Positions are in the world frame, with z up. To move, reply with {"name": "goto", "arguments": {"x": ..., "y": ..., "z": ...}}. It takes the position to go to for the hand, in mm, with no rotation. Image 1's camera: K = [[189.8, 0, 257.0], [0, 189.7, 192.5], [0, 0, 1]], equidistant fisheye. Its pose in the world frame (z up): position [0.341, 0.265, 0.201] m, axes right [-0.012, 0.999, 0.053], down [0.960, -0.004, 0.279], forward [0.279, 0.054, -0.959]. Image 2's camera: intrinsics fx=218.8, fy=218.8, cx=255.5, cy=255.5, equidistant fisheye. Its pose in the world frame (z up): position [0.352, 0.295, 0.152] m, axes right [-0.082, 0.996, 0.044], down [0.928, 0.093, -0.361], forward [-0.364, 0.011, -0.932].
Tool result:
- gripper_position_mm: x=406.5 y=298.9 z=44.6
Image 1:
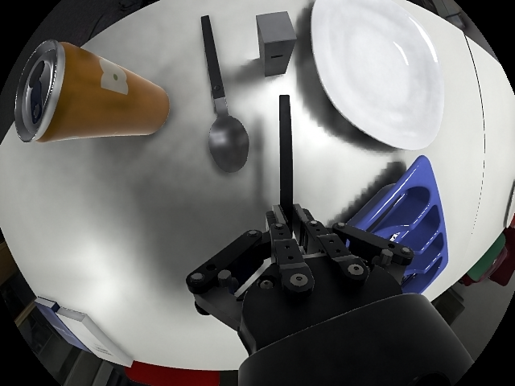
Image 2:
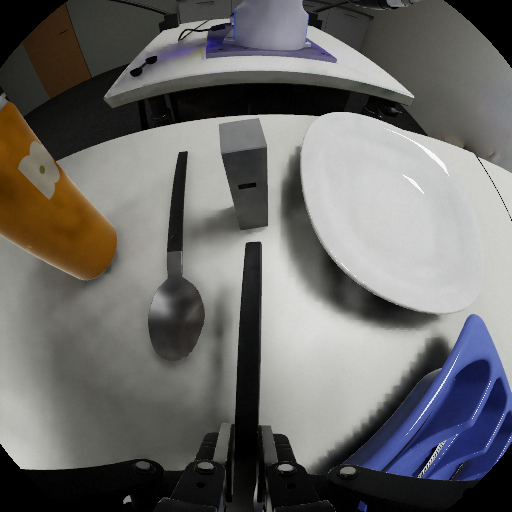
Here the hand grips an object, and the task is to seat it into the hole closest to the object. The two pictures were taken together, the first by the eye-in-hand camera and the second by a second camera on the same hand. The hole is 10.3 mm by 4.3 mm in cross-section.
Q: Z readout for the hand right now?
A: 44.6 mm
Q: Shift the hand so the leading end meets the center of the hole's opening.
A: {"name": "goto", "arguments": {"x": 374.8, "y": 292.1, "z": 51.5}}
